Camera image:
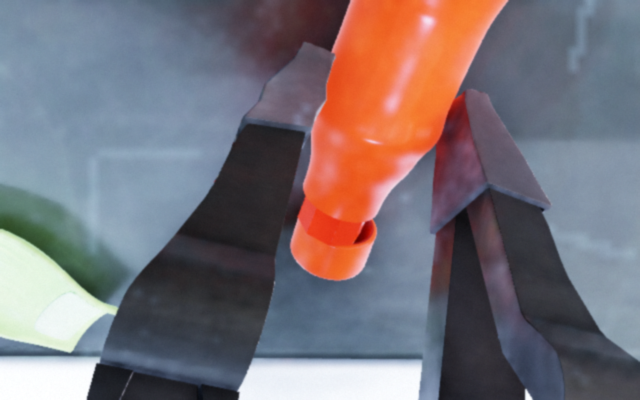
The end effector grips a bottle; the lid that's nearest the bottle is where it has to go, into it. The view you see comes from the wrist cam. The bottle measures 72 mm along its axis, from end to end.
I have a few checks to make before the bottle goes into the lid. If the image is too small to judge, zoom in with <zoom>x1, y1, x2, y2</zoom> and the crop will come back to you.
<zoom>190, 0, 470, 280</zoom>
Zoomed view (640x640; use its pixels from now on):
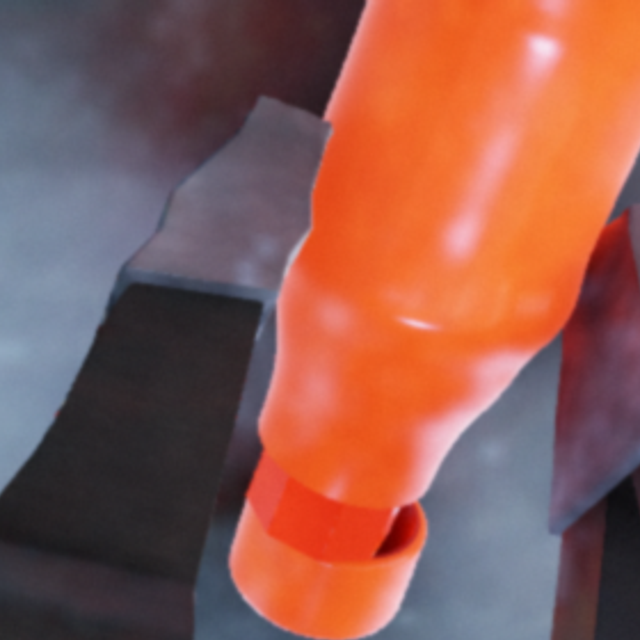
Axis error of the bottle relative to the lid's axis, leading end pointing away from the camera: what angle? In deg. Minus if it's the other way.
-2
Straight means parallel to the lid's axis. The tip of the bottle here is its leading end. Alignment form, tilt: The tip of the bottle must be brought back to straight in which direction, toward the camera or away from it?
The tip must be brought back 2° away from the camera.
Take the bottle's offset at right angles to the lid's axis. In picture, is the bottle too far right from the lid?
No
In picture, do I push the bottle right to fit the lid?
Yes
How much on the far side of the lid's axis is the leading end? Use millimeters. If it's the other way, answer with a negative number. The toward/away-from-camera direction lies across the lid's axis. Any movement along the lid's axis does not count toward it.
-7
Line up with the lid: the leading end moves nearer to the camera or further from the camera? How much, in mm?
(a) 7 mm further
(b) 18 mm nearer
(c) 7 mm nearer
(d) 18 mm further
a
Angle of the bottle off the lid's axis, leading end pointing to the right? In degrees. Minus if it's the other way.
-3
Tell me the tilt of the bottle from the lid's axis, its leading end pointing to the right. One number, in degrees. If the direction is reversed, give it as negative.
-3
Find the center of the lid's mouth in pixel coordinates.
(340, 503)
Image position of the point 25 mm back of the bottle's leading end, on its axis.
(398, 324)
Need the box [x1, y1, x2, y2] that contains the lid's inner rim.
[266, 454, 415, 556]
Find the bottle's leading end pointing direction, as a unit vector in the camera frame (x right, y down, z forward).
[-0.31, 0.77, 0.55]
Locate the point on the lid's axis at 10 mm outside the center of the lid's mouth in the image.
(365, 433)
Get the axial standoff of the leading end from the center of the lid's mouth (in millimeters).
3 mm
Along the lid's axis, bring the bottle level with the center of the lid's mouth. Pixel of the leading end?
(310, 536)
